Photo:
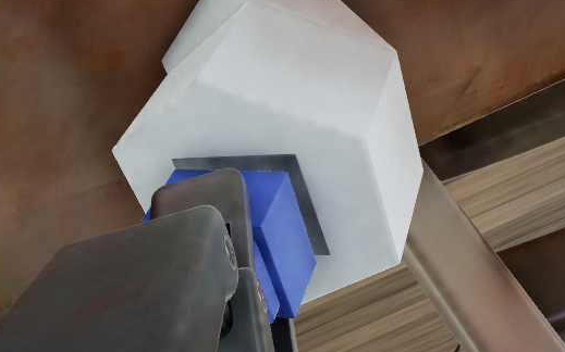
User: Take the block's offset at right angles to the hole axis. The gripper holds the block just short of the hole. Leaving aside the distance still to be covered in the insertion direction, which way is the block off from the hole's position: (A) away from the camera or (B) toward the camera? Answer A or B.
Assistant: A
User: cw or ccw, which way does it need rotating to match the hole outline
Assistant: ccw
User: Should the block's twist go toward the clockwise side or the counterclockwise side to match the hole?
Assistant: counterclockwise
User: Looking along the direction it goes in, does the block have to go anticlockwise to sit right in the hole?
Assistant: Yes
